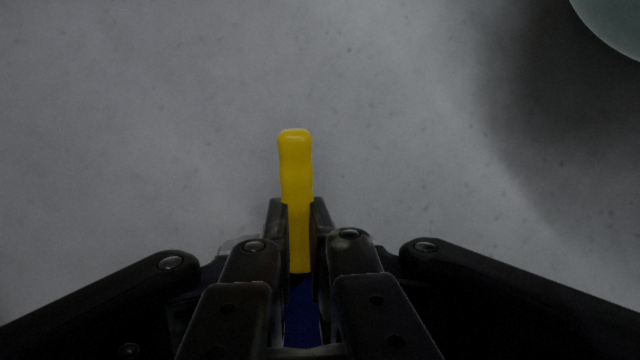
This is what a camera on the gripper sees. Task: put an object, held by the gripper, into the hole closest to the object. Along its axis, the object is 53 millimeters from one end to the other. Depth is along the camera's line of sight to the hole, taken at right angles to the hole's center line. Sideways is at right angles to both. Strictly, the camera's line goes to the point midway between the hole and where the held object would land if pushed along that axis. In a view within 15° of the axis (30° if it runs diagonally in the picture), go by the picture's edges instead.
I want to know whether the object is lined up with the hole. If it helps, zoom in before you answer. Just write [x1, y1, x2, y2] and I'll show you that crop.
[190, 160, 360, 330]
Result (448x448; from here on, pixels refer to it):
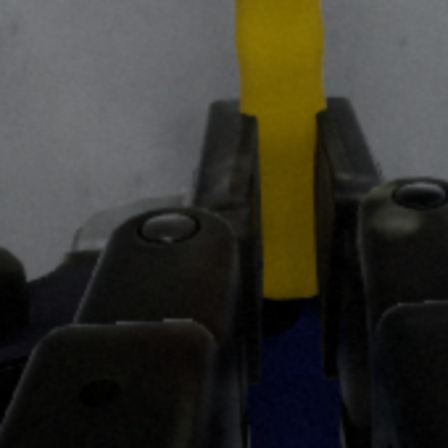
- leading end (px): (291, 285)
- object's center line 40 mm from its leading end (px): (278, 18)
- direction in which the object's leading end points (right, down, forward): [0.03, 0.95, 0.30]
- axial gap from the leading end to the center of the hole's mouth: 1 mm
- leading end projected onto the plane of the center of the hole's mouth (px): (294, 292)
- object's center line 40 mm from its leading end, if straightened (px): (196, 55)

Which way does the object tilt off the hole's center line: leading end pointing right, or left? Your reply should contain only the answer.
left

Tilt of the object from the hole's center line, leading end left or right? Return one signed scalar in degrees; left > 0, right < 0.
+17

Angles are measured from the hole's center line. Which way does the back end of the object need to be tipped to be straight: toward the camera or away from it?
The back end needs to be tipped toward the camera.

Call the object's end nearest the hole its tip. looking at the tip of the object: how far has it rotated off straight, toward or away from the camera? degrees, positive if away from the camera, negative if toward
-8°

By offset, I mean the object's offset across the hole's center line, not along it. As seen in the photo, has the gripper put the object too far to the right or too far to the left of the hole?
It has put it too far to the right.

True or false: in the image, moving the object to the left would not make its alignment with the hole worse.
True
